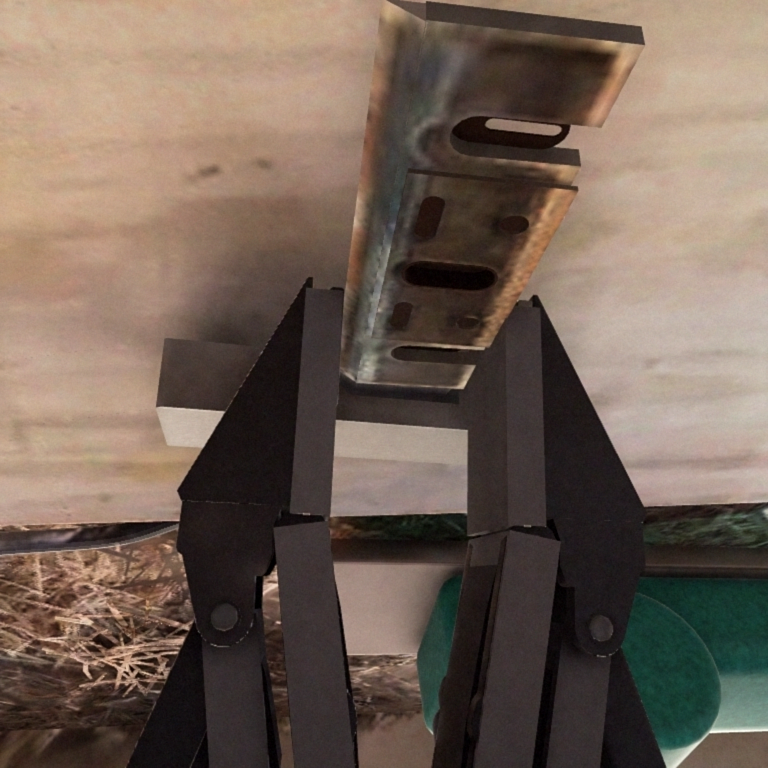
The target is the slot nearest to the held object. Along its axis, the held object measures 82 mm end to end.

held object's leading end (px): (399, 379)
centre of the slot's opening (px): (394, 386)
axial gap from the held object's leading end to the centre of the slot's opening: 6.0 mm
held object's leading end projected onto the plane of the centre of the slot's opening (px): (393, 387)
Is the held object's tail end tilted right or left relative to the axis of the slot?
left
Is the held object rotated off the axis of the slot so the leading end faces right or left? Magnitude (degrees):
right, 6°
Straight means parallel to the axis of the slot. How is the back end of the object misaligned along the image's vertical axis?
Tilted up
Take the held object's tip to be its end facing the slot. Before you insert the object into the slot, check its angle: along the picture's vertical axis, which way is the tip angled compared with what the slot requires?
Down
